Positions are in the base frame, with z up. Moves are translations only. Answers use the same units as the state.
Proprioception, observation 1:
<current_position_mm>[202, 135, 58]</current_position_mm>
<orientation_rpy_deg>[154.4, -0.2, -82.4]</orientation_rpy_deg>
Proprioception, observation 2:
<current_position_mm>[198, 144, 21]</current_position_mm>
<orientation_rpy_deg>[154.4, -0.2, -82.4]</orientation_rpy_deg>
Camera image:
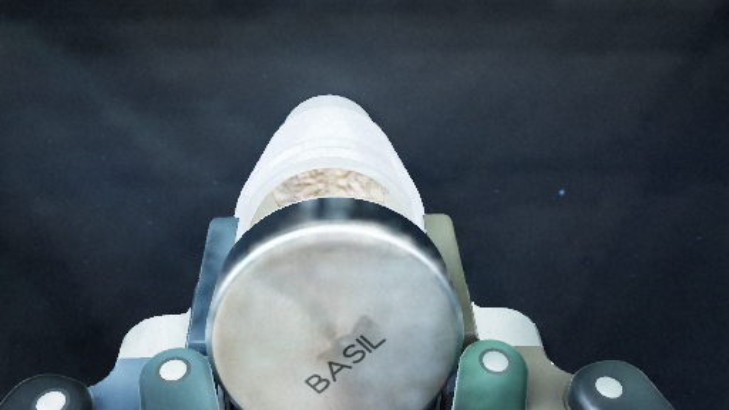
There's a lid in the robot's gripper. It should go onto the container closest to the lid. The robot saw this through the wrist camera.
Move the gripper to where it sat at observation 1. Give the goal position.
[202, 135, 58]

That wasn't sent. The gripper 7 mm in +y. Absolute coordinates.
[198, 151, 21]
